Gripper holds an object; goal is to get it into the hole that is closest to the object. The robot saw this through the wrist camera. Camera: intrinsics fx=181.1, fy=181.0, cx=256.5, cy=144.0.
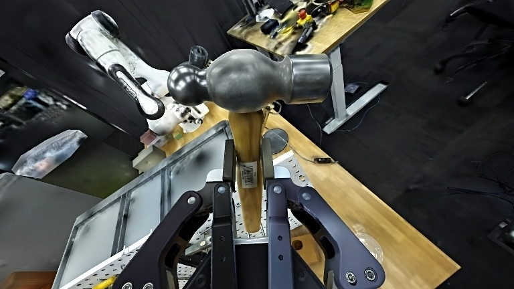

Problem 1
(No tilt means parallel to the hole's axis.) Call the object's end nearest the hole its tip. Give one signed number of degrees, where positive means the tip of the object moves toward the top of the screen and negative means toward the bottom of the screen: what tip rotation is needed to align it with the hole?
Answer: 13
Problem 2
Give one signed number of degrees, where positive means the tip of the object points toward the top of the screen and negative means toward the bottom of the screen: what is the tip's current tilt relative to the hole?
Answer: -13
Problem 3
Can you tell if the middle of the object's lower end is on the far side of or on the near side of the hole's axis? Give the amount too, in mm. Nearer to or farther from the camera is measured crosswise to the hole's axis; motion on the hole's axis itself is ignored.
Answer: Can't tell exactly from this view: probably between 12.0 mm to the near side and 1.0 mm to the far side. A closer look or another angle would help.
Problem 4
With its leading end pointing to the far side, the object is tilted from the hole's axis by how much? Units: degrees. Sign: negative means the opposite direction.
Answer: 23
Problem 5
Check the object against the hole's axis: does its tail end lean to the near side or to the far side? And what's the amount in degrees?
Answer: 23° to the near side
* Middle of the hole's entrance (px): (297, 244)
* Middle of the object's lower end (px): (252, 226)
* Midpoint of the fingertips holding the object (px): (248, 147)
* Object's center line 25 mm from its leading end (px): (252, 222)
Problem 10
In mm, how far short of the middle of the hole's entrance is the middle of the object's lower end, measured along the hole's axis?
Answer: Unclear from this far: probably 264 to 331 mm. A closer look would settle it.
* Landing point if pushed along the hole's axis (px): (298, 245)
